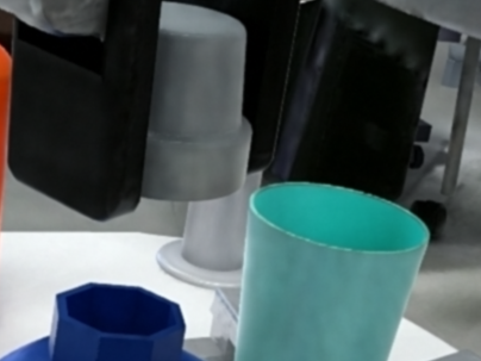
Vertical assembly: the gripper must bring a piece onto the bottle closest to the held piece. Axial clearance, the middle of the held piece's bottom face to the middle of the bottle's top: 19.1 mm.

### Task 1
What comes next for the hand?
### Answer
Move the piece 3 mm left and 9 mm toward the camera. Then slide it straight on.

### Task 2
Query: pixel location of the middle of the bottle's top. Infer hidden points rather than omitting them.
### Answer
(120, 310)

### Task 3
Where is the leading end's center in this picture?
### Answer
(160, 172)

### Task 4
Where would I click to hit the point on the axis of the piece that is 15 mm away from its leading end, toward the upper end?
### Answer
(173, 74)

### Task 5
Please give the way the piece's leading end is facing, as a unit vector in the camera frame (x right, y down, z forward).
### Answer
[-0.17, 0.93, 0.34]
